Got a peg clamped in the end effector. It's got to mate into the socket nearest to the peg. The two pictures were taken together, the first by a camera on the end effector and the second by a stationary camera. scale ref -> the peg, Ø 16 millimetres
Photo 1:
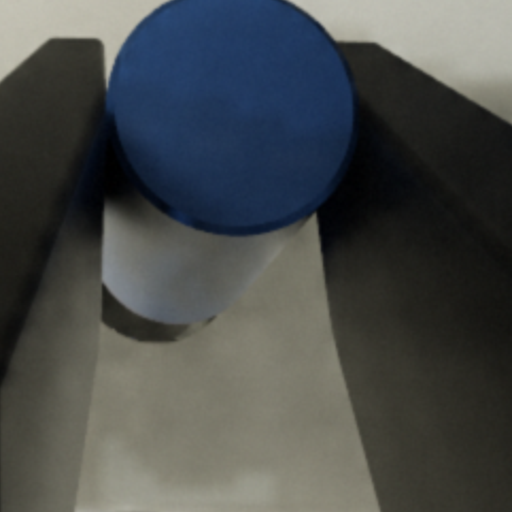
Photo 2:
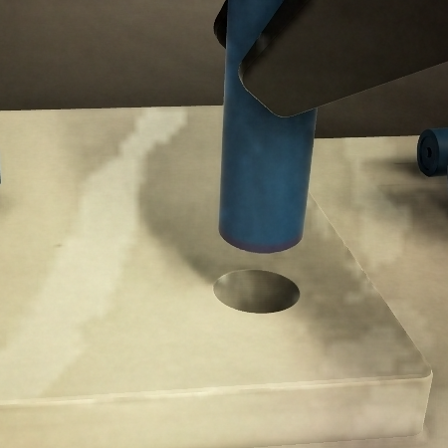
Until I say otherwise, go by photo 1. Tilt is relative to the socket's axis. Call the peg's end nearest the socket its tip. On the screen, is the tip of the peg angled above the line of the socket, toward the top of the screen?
No
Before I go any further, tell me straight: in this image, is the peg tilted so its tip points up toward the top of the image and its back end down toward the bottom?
No
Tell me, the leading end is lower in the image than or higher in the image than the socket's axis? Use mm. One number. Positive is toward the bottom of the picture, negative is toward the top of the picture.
-0.1
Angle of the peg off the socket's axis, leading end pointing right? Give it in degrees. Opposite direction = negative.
+6
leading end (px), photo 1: (176, 235)
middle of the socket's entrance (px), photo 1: (155, 254)
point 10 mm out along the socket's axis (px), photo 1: (173, 241)
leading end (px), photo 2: (260, 231)
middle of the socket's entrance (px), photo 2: (256, 289)
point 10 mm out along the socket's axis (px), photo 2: (259, 244)
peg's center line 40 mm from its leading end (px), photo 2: (276, 24)
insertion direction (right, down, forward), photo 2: [-0.01, 0.89, 0.45]
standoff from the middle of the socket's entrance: 13.1 mm
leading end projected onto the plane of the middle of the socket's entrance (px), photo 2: (256, 290)
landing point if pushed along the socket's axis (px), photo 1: (152, 253)
